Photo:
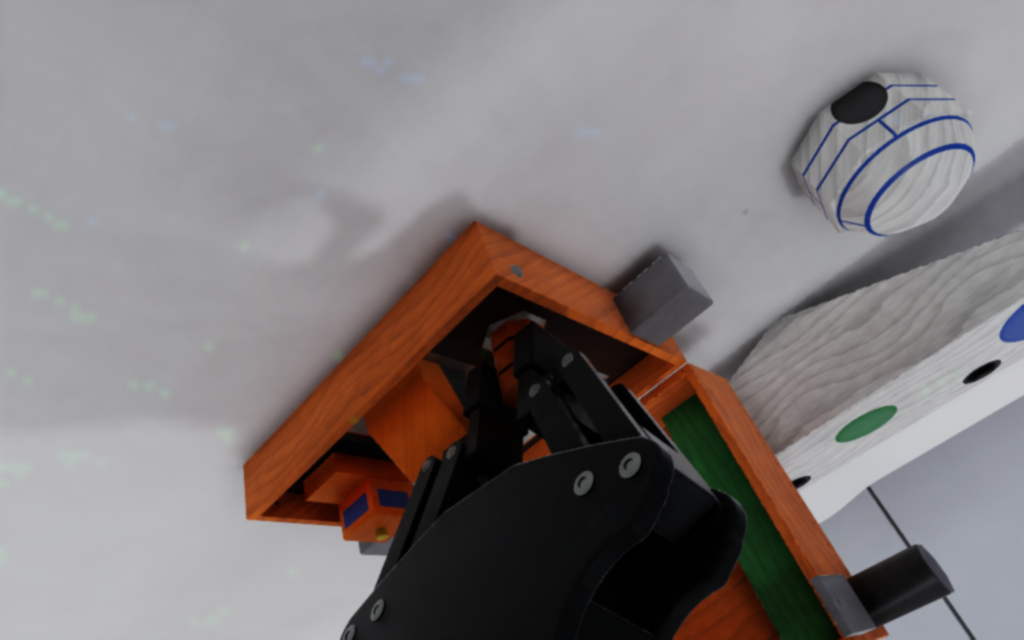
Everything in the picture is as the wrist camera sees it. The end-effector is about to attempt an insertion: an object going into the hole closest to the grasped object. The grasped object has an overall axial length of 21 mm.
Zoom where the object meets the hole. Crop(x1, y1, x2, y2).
crop(460, 260, 600, 400)
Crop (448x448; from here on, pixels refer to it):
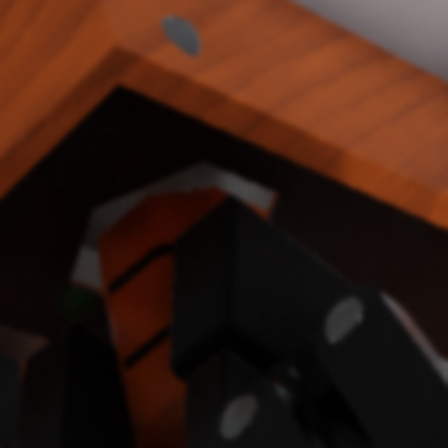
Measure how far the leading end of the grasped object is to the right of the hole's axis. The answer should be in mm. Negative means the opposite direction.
0.5
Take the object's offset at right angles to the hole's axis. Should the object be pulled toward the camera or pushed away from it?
pushed
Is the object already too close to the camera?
Yes
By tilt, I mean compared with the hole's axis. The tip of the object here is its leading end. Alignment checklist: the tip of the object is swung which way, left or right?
right
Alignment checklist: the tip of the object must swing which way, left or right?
left
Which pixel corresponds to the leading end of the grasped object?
(181, 241)
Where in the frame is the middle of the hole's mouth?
(174, 240)
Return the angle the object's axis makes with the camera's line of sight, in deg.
52°
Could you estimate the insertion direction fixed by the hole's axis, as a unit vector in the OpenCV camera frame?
[-0.30, -0.74, 0.60]
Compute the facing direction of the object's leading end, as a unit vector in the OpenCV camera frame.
[-0.18, -0.75, 0.64]
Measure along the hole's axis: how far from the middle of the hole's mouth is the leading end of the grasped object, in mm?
1.6 mm
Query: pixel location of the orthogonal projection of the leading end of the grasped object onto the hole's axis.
(179, 254)
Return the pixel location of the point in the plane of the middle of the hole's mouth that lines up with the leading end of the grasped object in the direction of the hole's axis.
(175, 227)
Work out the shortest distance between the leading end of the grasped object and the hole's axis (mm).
1.8 mm
